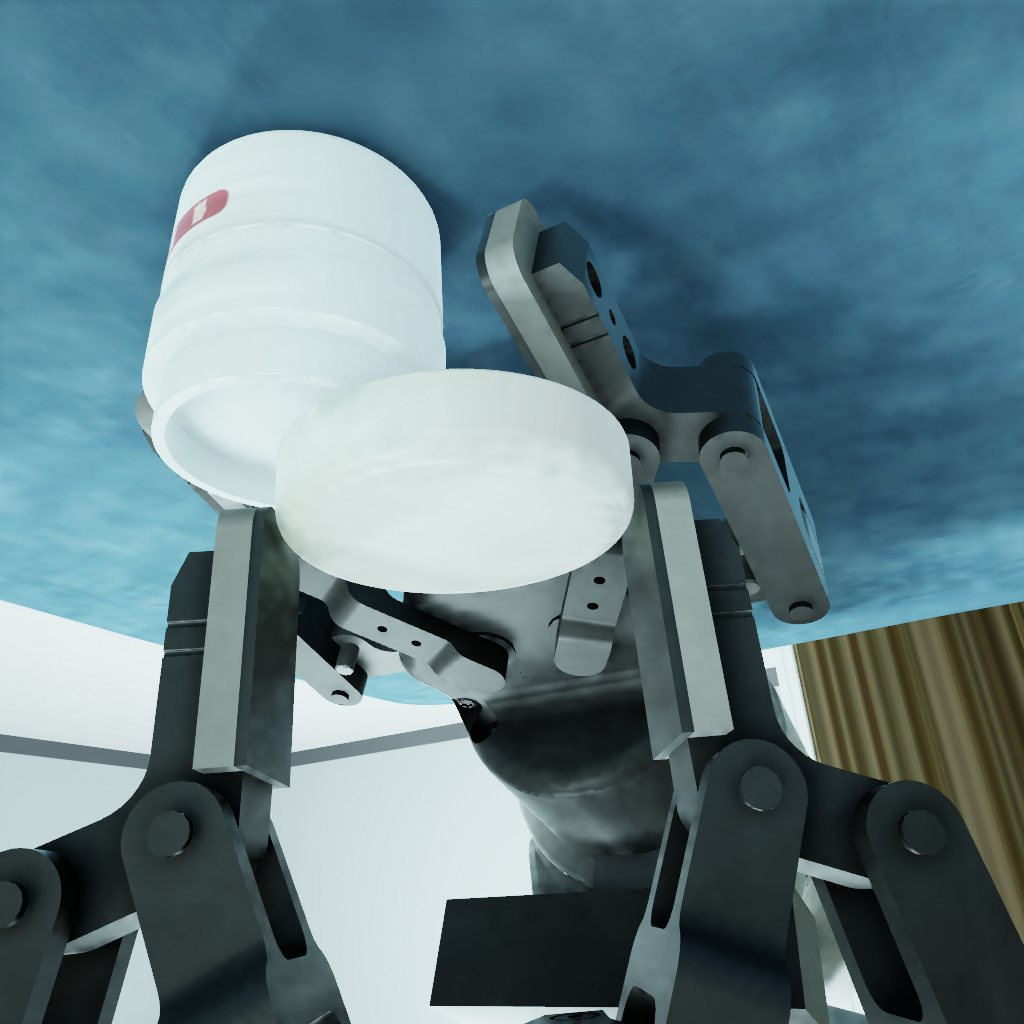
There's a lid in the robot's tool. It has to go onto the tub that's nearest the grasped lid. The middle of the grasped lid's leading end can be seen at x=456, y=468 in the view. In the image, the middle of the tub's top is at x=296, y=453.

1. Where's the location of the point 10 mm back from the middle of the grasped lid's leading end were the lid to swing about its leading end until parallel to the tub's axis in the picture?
x=457, y=524
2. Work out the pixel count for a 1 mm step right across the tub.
6.3
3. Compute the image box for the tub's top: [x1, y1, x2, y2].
[154, 373, 431, 512]
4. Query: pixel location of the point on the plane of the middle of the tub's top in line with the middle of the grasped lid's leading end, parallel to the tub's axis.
x=455, y=442
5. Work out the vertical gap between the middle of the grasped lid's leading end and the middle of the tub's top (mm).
5 mm
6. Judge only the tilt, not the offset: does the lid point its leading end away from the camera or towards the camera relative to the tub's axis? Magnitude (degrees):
Towards, 0.8 degrees
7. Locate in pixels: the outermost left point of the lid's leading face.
x=277, y=463
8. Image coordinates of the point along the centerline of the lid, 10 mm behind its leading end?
x=458, y=525
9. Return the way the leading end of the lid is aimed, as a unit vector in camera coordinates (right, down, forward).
[-0.06, -0.90, 0.42]
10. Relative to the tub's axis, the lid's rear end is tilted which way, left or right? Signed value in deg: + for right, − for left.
1.0
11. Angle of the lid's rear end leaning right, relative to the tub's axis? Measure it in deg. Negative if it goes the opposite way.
1.0
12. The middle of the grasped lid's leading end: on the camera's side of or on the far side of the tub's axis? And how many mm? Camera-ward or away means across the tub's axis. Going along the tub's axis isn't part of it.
Camera's side, 6 mm
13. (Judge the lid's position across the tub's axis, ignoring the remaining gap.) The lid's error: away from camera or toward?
Toward the camera.
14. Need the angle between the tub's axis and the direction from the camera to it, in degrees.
60.1 degrees
